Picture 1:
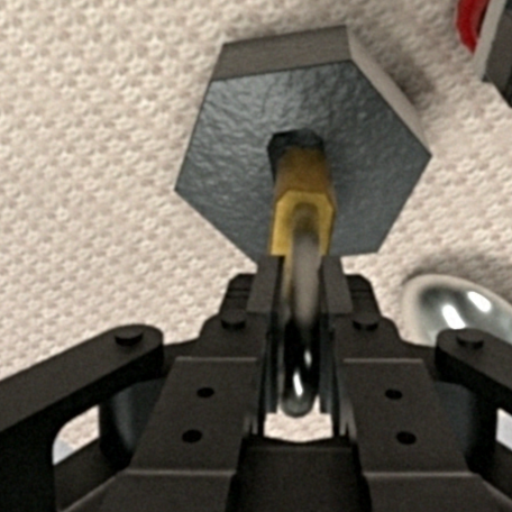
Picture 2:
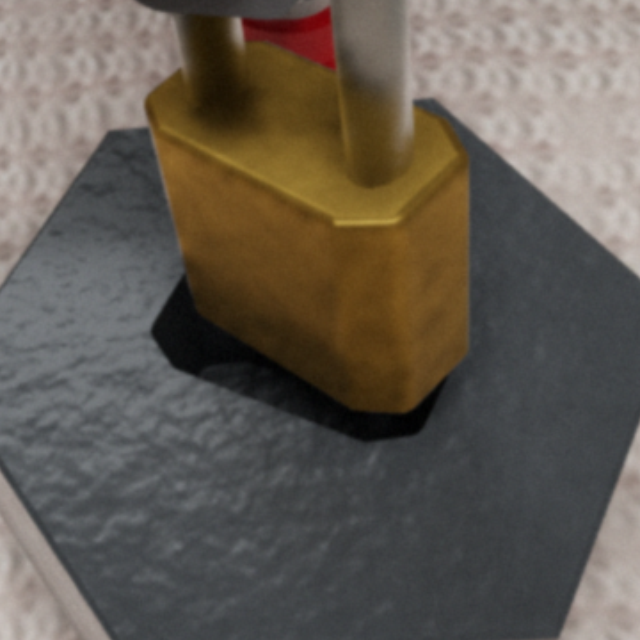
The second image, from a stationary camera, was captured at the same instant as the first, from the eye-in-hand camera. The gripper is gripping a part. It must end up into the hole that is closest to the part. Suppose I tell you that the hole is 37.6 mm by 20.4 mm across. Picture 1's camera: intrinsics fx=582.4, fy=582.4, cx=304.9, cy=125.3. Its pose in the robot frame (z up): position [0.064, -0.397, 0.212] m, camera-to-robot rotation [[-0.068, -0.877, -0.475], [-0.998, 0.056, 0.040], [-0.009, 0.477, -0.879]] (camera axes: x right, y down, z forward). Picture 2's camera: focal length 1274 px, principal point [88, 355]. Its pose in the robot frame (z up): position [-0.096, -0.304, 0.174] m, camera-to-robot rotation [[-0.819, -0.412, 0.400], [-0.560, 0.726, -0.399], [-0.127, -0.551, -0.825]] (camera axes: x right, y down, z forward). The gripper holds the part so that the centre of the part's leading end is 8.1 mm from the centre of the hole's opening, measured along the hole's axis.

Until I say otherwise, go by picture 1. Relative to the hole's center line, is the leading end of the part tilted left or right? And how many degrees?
1 deg left
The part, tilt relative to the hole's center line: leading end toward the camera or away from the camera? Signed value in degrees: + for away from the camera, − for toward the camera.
+8
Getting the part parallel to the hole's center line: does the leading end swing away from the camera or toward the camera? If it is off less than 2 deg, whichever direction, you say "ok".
Toward
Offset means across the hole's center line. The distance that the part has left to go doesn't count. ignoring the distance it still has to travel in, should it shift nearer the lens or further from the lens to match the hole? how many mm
nearer the lens, 3.0 mm
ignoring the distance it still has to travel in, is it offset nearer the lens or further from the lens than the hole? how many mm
further from the lens, 3.0 mm
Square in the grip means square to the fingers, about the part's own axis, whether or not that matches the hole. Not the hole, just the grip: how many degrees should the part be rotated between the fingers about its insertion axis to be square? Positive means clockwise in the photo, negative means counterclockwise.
-7°
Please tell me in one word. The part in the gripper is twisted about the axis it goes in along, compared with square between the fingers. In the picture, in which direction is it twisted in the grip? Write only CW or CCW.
CW
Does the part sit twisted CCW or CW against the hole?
It sits twisted 17° CW.
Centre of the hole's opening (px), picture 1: [300, 174]
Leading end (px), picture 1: [300, 194]
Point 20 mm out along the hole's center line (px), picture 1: [299, 207]
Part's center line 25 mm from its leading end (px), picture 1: [300, 231]
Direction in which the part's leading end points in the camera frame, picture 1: [-0.01, -0.35, 0.94]
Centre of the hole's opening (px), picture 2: [299, 342]
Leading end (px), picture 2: [321, 316]
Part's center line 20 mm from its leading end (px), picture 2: [306, 200]
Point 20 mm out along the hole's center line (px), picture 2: [301, 246]
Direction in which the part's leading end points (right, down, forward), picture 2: [0.22, 0.62, 0.75]
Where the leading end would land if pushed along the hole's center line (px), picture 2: [320, 352]
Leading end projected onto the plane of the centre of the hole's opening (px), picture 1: [300, 181]
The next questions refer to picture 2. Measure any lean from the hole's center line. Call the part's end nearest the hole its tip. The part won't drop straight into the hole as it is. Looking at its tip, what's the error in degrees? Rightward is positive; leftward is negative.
+6°
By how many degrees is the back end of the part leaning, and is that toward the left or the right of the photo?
6°, toward the left.
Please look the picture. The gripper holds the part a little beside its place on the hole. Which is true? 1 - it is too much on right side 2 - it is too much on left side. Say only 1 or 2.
1
